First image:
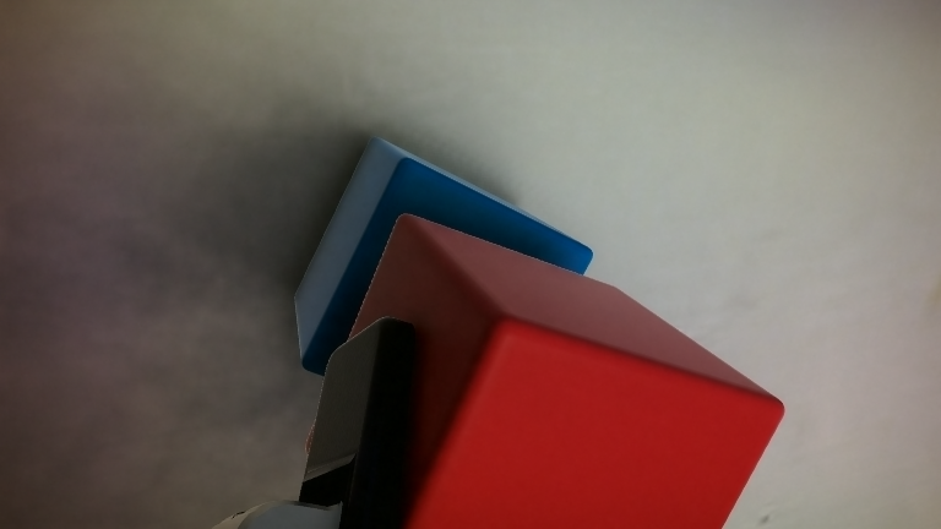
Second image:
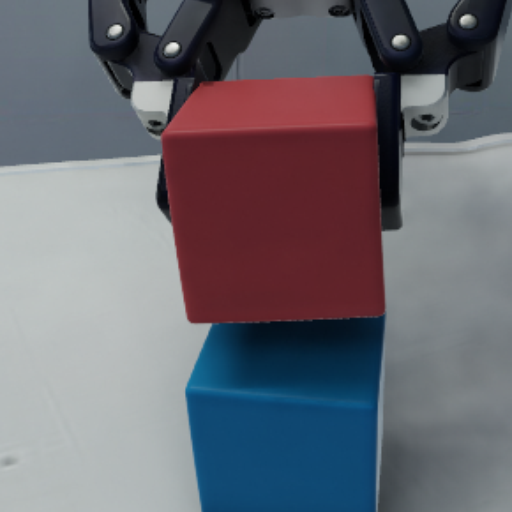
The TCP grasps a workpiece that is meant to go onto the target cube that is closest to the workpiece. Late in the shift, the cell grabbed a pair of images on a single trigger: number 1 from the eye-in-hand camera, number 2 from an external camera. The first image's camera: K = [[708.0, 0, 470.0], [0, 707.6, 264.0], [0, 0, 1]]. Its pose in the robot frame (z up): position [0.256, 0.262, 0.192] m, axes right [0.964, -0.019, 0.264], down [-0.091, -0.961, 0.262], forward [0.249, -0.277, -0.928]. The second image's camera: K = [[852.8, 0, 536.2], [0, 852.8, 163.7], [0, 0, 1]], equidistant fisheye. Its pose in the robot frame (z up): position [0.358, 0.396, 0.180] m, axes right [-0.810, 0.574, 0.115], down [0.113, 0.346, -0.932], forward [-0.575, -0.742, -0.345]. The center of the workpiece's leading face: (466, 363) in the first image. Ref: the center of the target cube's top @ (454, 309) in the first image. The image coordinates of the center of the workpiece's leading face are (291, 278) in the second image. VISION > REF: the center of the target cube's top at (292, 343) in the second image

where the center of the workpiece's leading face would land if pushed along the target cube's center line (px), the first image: (445, 332)
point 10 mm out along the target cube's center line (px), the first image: (466, 325)
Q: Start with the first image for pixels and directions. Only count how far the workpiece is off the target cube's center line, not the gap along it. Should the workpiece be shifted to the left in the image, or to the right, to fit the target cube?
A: It should be shifted to the right.
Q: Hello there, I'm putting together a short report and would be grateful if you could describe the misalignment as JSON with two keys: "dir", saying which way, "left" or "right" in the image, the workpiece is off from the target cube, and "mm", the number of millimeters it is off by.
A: {"dir": "left", "mm": 1.9}
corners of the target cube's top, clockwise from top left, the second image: (224, 291), (387, 304), (377, 405), (182, 388)
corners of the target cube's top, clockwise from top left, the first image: (404, 155), (598, 253), (496, 442), (298, 370)
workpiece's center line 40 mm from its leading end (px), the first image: (553, 484)
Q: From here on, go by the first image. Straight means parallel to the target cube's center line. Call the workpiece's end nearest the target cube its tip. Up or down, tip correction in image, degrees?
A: Down 4°
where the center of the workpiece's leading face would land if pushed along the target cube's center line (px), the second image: (292, 332)
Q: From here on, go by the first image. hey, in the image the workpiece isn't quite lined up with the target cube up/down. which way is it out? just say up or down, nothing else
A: down
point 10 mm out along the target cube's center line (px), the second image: (291, 312)
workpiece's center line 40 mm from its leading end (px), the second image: (279, 136)
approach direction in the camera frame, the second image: [-0.12, 0.93, 0.34]
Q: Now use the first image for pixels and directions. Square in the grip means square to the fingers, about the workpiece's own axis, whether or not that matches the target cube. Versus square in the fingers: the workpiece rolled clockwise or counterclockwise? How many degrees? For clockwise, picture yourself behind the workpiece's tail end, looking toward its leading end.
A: counterclockwise, 5°
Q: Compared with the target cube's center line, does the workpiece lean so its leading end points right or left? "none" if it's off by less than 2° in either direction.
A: left
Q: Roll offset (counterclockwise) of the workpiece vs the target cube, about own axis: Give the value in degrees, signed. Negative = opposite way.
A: 5
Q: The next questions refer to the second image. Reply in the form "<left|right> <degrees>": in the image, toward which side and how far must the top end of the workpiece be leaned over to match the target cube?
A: right 5
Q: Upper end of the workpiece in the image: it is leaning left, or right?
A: left
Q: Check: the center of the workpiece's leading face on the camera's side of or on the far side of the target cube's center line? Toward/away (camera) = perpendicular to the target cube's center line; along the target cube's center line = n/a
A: far side
